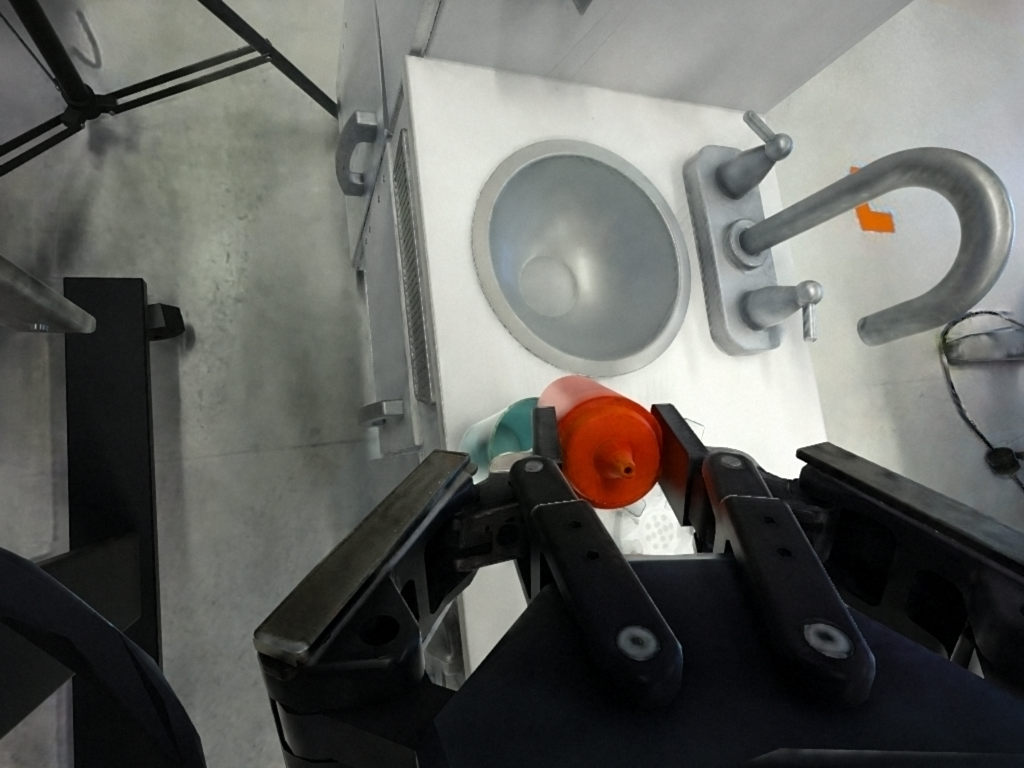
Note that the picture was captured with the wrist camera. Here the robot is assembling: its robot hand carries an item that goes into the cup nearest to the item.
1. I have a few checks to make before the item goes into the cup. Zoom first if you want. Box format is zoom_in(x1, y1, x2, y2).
zoom_in(390, 140, 900, 650)
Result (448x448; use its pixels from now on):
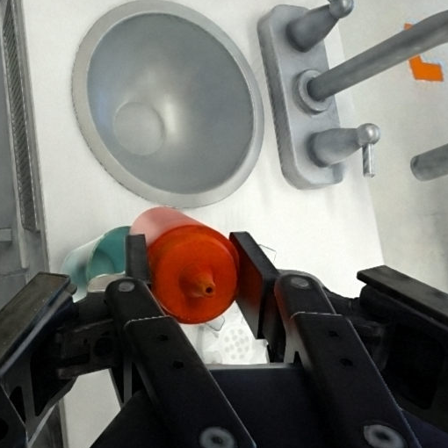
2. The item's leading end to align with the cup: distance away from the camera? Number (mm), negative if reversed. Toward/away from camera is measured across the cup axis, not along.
-16.1
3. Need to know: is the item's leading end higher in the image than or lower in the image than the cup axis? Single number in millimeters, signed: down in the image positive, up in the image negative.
-13.6
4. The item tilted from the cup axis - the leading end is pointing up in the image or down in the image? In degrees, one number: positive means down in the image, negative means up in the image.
-11
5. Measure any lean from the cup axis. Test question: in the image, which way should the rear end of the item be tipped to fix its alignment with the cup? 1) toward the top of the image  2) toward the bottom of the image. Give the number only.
1
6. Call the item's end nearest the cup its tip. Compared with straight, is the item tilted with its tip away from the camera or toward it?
It's tilted with its tip away from the camera.
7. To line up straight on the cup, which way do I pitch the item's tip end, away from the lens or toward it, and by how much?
Toward the lens, 23°
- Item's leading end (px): (160, 238)
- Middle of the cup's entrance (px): (131, 270)
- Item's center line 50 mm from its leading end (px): (176, 256)
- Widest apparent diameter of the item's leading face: 65 px
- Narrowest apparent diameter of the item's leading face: 64 px
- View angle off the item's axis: 11°
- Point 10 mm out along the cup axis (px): (139, 269)
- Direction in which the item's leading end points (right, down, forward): [-0.01, -0.10, 1.00]
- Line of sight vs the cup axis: 25°
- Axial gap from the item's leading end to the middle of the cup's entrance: 8.5 mm
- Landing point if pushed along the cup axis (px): (153, 240)
